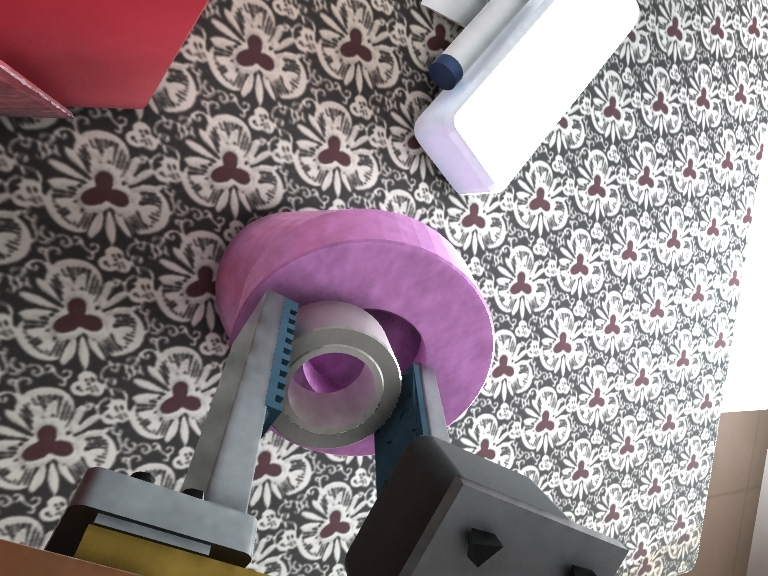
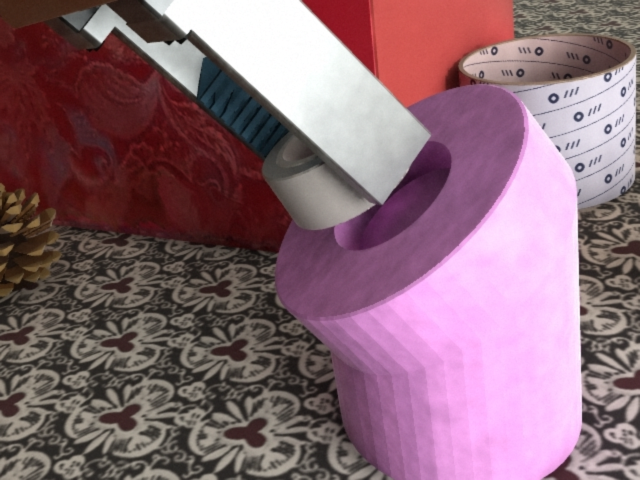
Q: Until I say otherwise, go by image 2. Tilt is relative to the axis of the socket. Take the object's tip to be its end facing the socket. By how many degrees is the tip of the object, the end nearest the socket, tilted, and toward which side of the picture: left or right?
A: 9° to the left
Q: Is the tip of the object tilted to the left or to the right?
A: The tip is tilted to the left.
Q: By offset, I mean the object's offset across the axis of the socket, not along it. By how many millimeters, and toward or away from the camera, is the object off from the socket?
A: 12 mm away from the camera.
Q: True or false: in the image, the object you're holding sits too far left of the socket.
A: True
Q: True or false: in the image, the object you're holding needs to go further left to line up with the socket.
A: False
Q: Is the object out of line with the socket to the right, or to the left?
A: left
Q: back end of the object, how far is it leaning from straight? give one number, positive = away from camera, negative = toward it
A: +3°
